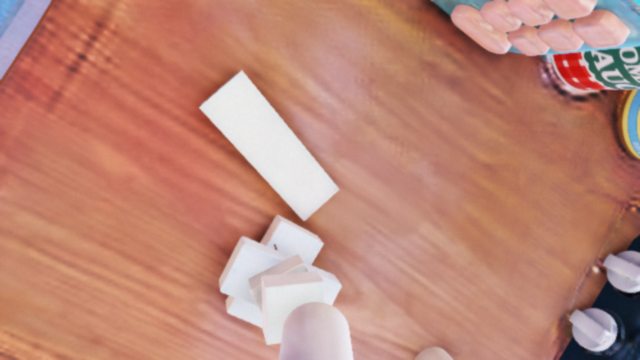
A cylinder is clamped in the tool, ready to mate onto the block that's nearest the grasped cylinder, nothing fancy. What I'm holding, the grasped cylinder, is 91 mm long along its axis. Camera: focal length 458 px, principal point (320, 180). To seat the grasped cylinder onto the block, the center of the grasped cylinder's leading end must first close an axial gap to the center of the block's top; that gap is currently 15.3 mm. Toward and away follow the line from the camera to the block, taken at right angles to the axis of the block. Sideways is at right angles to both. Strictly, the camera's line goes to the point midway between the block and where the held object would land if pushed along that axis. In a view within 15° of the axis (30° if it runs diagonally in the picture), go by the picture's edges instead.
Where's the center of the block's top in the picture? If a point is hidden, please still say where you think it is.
(295, 313)
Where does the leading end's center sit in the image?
(315, 331)
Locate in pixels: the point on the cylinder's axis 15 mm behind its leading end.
(315, 350)
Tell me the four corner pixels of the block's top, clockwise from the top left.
(265, 287), (325, 281), (324, 337), (266, 345)
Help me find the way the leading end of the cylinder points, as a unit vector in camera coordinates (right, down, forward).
[0.00, -0.21, 0.98]
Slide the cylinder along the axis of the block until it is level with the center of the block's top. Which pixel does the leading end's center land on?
(308, 315)
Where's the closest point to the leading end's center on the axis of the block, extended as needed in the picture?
(302, 329)
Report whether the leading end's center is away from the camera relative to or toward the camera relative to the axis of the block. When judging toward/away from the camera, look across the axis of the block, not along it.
away
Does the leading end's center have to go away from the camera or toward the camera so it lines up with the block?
toward
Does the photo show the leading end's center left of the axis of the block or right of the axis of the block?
right
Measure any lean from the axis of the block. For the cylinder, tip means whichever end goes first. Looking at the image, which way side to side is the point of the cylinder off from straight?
Right
